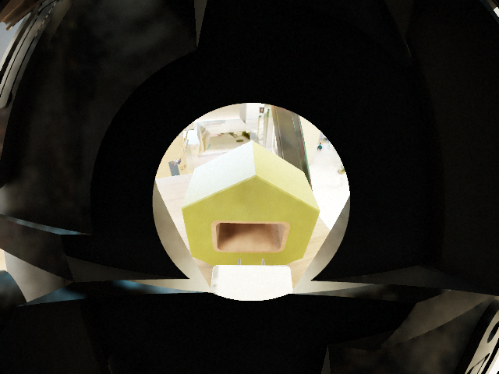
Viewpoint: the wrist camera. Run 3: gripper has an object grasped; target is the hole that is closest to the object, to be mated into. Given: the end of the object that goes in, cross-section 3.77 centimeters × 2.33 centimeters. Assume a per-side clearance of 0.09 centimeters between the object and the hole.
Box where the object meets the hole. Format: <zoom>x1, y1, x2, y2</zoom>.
<zoom>210, 190, 330, 310</zoom>
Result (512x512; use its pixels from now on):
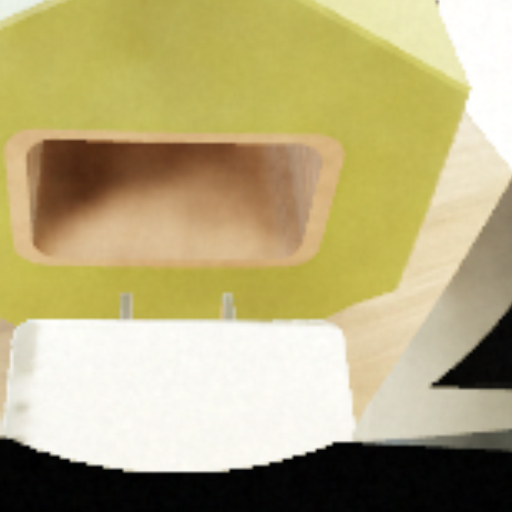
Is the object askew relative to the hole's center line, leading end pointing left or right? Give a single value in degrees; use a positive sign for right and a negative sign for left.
1
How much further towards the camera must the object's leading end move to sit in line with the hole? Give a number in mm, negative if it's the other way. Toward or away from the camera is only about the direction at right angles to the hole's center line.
0.4
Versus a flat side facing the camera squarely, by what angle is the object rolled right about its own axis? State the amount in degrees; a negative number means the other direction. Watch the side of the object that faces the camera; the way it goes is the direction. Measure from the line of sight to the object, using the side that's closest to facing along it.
2
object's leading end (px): (176, 304)
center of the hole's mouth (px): (171, 205)
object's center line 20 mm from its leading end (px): (178, 448)
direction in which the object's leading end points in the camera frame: [-0.01, -0.63, 0.78]
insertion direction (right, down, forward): [-0.03, -0.58, 0.82]
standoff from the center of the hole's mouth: 16.5 mm
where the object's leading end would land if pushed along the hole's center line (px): (172, 207)
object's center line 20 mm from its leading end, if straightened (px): (182, 444)
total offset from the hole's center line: 0.4 mm
